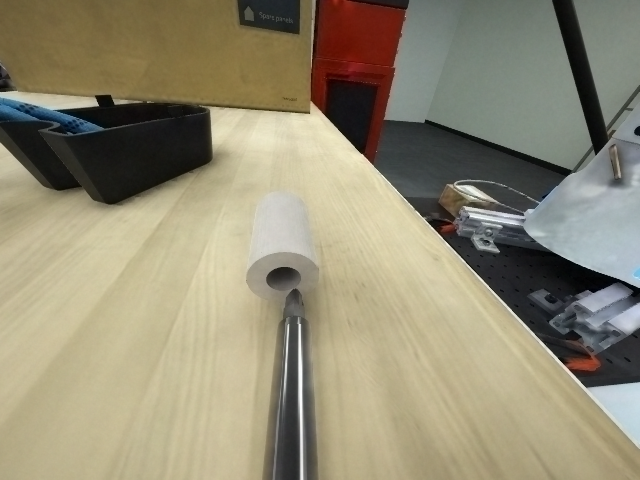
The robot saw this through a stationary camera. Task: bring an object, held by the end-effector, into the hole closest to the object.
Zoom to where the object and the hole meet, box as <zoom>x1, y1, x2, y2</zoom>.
<zoom>210, 240, 370, 400</zoom>
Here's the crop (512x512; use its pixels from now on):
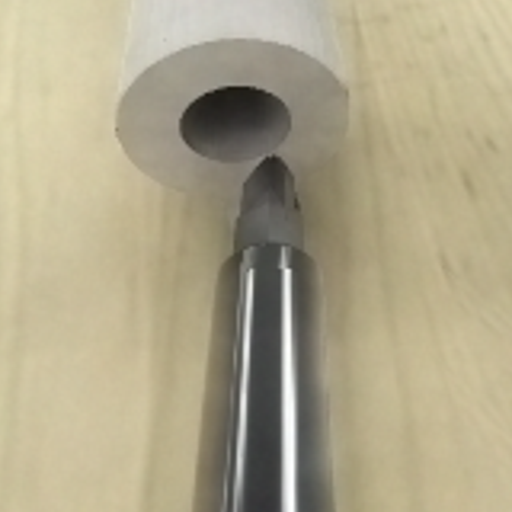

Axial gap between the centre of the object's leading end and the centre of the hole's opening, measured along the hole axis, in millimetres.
4 mm

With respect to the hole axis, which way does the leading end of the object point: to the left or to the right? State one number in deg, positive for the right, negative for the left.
4

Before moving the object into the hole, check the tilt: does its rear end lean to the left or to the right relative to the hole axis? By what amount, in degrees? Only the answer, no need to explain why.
Left, 4°

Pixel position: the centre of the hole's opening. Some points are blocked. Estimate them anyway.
[236, 126]

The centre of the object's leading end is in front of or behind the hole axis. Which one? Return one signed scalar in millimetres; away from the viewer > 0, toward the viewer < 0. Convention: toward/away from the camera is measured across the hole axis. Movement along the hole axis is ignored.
2

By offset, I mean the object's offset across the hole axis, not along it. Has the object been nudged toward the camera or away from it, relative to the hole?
Away from it

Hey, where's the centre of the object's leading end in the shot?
[272, 162]

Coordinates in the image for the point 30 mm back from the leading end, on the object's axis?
[265, 450]

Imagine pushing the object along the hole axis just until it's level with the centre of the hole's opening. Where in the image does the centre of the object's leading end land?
[269, 135]

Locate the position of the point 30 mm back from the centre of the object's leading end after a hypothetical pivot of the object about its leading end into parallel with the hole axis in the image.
[295, 466]

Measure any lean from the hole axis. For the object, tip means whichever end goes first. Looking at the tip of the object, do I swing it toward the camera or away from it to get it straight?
Toward

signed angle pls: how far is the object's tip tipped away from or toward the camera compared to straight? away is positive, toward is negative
+6°

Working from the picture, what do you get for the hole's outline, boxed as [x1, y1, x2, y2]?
[179, 86, 291, 162]

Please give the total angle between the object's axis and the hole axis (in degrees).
8°
